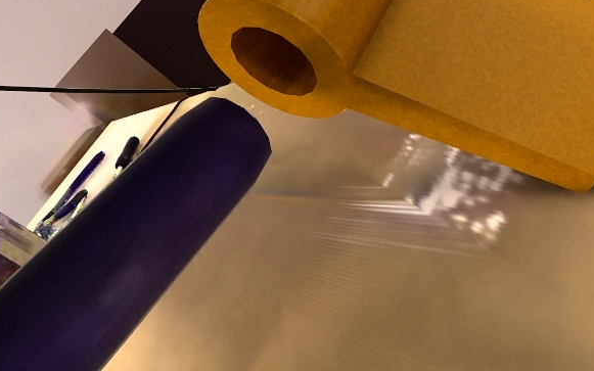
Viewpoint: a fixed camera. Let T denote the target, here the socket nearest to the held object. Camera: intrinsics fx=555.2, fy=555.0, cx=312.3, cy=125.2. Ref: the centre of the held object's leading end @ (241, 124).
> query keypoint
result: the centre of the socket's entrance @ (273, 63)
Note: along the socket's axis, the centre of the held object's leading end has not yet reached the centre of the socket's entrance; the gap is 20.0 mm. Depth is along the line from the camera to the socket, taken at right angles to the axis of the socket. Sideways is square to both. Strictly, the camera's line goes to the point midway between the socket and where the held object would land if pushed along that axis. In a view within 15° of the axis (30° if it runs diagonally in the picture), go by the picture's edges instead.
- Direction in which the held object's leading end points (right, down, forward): [0.51, -0.64, 0.57]
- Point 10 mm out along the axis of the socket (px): (253, 92)
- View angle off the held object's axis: 60 deg
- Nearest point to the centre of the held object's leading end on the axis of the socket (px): (233, 124)
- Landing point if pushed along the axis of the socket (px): (281, 61)
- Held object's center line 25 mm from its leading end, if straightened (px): (181, 216)
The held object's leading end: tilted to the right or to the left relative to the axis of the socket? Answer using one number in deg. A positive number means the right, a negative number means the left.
8
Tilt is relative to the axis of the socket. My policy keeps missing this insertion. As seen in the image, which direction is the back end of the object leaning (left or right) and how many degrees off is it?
Left, 8 degrees
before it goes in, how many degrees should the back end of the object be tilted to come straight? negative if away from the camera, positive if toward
-7°
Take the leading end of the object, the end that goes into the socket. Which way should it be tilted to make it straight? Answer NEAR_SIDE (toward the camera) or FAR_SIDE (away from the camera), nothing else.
NEAR_SIDE
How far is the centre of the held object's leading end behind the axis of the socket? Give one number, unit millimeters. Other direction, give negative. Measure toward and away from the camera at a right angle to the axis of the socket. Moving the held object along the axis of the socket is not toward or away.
-3.0
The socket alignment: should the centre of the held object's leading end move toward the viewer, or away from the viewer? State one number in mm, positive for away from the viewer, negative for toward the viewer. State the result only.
3.0
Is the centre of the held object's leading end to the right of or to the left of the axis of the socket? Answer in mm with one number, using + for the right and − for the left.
1.5
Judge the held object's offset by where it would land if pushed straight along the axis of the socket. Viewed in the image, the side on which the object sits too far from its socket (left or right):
Right
